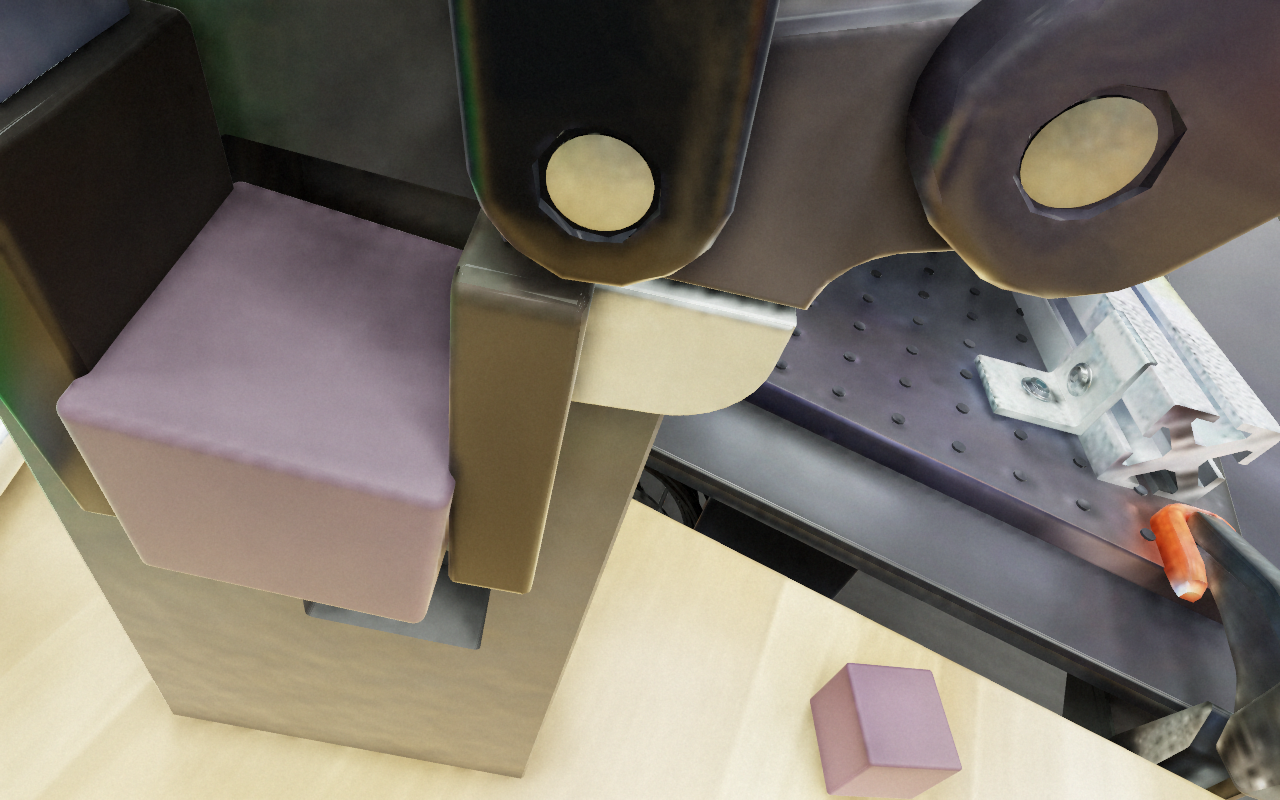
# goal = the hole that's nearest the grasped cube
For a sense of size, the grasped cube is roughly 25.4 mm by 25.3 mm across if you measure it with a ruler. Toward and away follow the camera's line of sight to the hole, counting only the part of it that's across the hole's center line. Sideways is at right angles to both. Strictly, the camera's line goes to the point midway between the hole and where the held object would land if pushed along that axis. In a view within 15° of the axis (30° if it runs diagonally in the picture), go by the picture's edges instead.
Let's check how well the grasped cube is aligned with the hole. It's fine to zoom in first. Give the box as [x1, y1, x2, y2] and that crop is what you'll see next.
[240, 0, 860, 620]
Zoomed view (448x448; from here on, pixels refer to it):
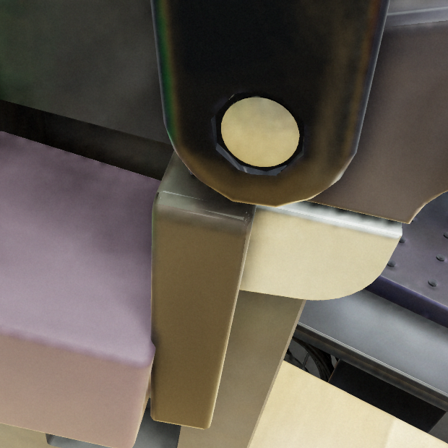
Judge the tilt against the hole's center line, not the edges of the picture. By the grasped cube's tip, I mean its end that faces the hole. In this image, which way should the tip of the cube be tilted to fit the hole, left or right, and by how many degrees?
Right, 3.2 degrees
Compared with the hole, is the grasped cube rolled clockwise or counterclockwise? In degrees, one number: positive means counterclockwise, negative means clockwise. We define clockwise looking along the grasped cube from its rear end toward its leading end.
-4.7
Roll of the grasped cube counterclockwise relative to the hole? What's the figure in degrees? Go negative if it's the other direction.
-4.7
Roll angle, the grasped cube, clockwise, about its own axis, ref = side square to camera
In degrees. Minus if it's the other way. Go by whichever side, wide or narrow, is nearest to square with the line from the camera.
-14.5
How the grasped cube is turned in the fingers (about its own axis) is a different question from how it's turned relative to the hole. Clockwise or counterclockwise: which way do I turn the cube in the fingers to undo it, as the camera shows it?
counterclockwise
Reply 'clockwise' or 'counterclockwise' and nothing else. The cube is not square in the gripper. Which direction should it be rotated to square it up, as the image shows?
counterclockwise
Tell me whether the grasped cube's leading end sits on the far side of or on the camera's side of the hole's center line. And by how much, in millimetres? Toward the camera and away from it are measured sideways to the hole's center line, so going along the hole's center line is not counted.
0.2 mm to the camera's side
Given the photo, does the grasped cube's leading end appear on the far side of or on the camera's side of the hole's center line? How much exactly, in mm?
0.2 mm to the camera's side
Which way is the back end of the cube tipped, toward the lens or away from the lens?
Away from the lens
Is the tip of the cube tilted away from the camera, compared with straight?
No
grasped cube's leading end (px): (101, 228)
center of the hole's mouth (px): (109, 223)
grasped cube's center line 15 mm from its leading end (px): (60, 314)
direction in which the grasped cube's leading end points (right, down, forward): [0.11, -0.77, 0.63]
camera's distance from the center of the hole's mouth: 7.9 cm
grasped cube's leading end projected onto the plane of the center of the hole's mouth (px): (106, 220)
